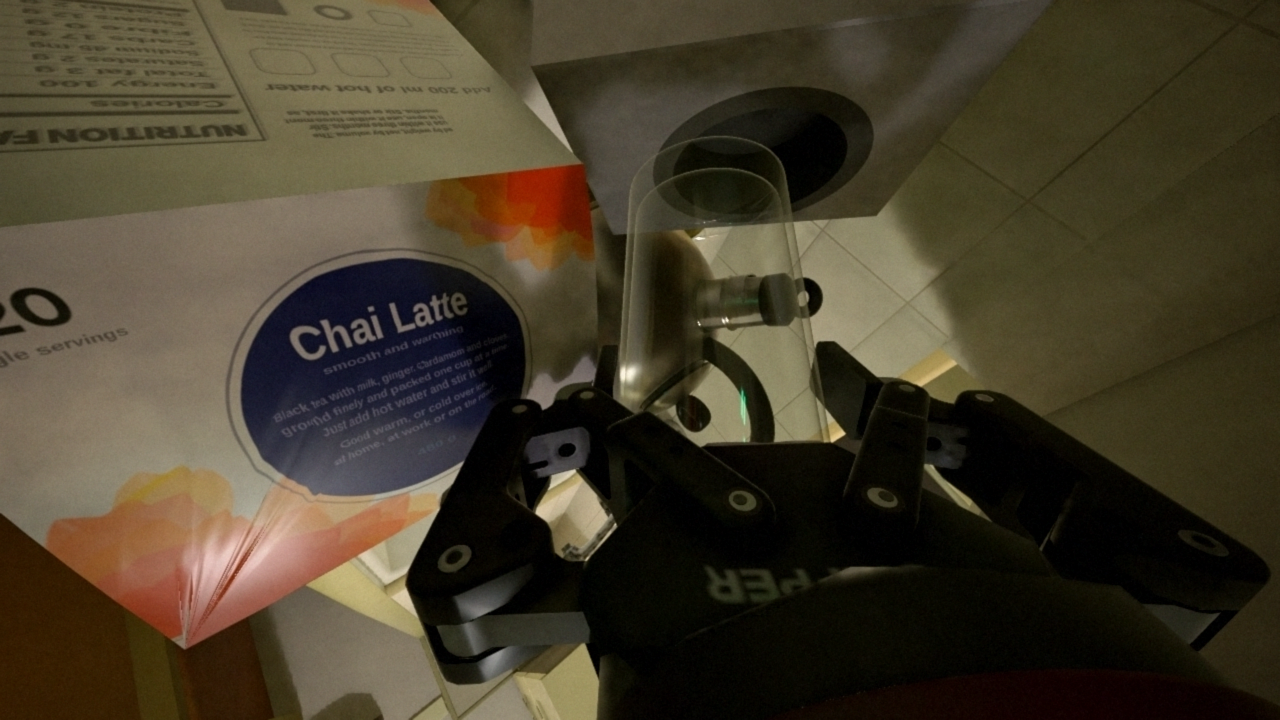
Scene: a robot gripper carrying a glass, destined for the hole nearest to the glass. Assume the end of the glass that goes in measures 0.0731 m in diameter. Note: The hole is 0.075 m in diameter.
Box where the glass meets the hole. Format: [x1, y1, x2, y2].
[410, 80, 910, 580]
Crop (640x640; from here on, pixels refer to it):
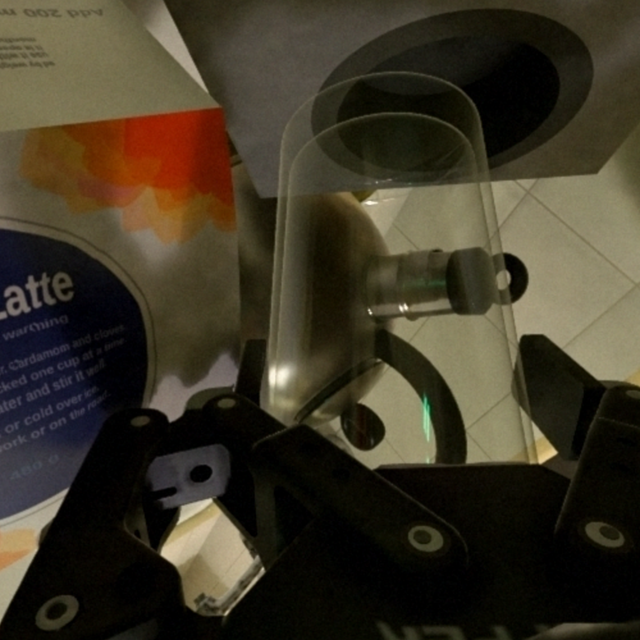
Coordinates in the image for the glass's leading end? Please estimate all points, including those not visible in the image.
(377, 135)
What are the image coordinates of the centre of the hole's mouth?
(442, 117)
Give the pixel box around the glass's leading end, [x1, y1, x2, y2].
[285, 67, 473, 182]
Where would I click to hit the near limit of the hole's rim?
(447, 38)
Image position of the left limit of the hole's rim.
(337, 131)
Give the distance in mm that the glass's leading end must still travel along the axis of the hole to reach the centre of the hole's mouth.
6 mm
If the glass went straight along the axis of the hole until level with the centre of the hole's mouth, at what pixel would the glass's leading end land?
(376, 118)
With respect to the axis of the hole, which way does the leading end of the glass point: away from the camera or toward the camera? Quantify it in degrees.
Away, 1°
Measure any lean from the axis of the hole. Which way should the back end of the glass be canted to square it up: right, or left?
It should be canted left.
